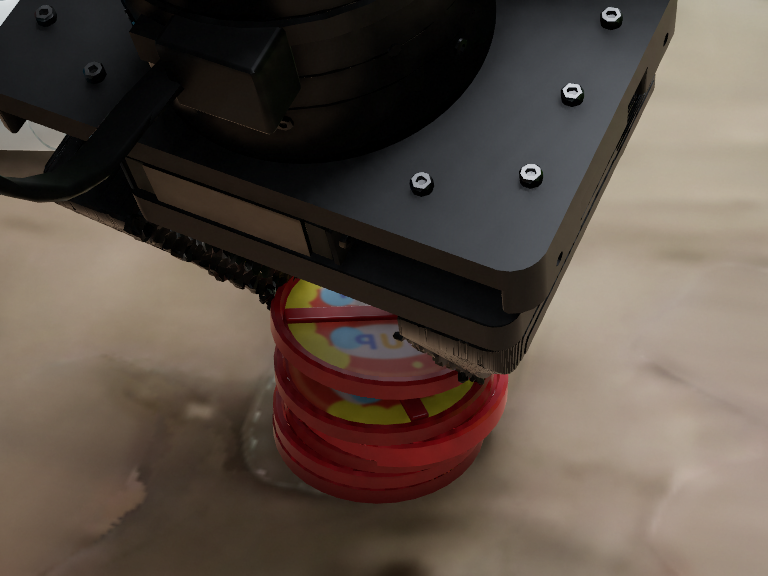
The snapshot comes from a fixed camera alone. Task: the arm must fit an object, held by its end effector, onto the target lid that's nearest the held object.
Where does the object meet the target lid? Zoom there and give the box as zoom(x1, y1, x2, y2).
zoom(180, 80, 610, 510)
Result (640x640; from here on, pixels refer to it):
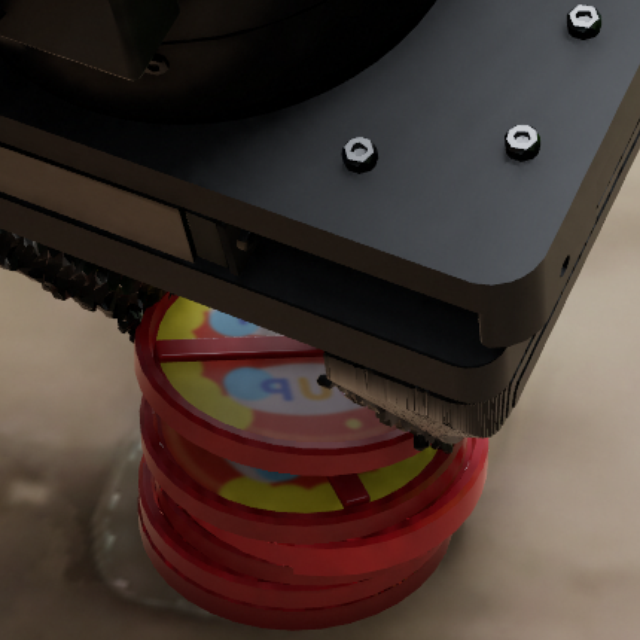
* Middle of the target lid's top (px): (303, 404)
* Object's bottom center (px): (301, 365)
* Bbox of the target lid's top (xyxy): [139, 300, 467, 523]
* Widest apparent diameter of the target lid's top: 329 px
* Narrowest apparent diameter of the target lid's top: 221 px
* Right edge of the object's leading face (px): (466, 376)
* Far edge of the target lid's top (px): (302, 299)
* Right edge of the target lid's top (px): (469, 402)
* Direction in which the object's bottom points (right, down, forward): [-0.09, 0.80, 0.59]
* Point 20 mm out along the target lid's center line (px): (302, 303)
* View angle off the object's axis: 52 degrees
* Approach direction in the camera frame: [0.01, 0.77, 0.64]
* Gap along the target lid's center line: 7.8 mm
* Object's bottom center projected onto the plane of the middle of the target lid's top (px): (301, 403)
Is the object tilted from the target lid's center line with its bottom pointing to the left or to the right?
Left
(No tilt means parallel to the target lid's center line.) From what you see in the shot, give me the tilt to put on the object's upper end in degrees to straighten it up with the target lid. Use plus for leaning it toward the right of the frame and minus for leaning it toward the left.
-6°
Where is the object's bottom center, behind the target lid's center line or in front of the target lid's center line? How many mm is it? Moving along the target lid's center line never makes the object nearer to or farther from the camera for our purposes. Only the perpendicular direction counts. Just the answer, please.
Behind, 0.3 mm
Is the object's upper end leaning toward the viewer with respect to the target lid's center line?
No
